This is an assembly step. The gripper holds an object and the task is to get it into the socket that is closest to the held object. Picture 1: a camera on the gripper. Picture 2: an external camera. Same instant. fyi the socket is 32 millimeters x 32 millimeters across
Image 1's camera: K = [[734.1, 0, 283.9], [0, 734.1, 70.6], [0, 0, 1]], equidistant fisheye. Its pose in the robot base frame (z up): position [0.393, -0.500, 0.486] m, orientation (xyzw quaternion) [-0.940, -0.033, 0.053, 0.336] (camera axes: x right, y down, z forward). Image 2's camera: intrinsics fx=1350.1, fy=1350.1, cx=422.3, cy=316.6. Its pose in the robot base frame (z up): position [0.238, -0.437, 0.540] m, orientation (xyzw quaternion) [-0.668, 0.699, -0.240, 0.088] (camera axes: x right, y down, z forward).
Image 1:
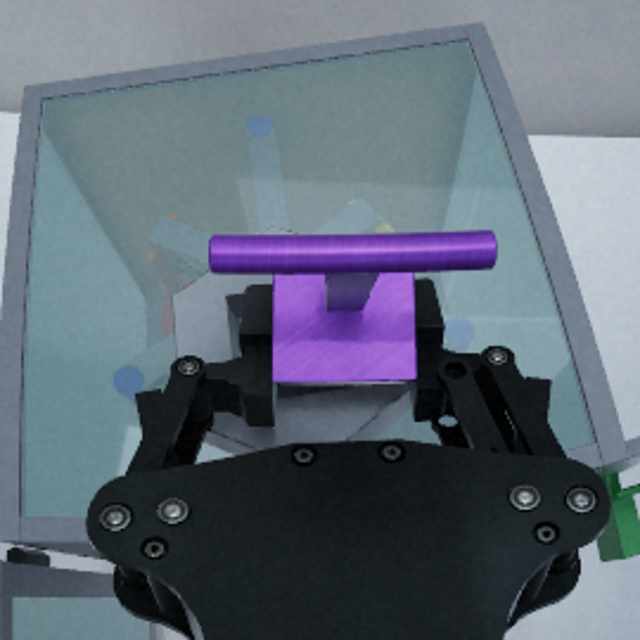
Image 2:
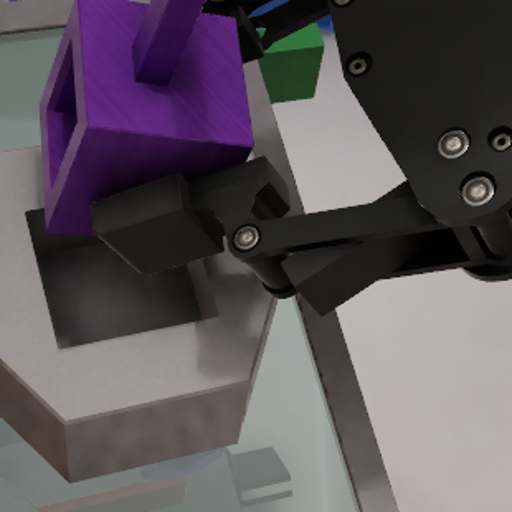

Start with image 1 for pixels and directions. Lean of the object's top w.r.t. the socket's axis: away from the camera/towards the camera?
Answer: towards

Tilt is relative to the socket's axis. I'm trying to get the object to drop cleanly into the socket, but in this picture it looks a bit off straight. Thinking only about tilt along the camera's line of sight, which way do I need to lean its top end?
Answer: Away from the camera

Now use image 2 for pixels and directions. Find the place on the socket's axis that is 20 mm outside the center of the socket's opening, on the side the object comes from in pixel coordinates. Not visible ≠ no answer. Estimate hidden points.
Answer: [121, 212]

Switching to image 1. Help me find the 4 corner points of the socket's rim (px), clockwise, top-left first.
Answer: [225, 295], [338, 277], [359, 385], [237, 404]

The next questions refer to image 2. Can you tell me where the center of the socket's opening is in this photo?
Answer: [121, 263]

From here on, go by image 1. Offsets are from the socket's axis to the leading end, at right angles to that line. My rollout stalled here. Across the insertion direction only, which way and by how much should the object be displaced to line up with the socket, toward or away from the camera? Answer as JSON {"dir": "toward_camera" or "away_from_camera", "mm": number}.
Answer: {"dir": "away_from_camera", "mm": 2.1}

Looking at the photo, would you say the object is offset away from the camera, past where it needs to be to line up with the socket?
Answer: No

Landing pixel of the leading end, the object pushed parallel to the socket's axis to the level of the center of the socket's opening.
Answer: [340, 340]

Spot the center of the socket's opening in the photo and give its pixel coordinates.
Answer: [289, 340]

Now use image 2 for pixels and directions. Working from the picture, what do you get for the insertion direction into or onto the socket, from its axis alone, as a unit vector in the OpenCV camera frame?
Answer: [-0.20, 0.45, 0.87]

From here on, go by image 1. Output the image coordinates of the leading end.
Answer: [340, 326]

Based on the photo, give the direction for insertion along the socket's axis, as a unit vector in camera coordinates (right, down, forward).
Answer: [0.08, 0.64, 0.77]

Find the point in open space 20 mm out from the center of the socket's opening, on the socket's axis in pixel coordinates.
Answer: [283, 314]

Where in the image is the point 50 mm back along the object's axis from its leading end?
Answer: [346, 301]

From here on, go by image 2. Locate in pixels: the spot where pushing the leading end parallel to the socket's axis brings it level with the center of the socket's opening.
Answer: [118, 205]

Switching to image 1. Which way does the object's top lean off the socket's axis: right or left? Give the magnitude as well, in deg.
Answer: 0 deg

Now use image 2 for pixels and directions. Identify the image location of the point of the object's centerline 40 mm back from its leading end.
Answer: [175, 47]

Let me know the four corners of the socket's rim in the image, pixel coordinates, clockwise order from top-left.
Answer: [24, 211], [179, 184], [219, 316], [58, 349]

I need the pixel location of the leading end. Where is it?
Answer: [118, 175]

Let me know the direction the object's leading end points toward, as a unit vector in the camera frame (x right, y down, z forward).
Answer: [-0.42, 0.48, 0.77]

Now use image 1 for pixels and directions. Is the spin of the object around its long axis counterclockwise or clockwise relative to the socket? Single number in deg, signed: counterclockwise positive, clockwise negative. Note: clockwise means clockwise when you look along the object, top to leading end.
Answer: -9

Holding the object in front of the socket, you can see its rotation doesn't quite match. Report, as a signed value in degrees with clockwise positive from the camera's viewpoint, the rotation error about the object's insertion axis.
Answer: +9 degrees

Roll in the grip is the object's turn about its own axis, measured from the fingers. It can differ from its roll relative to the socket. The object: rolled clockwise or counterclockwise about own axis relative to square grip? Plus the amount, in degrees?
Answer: clockwise, 1 deg
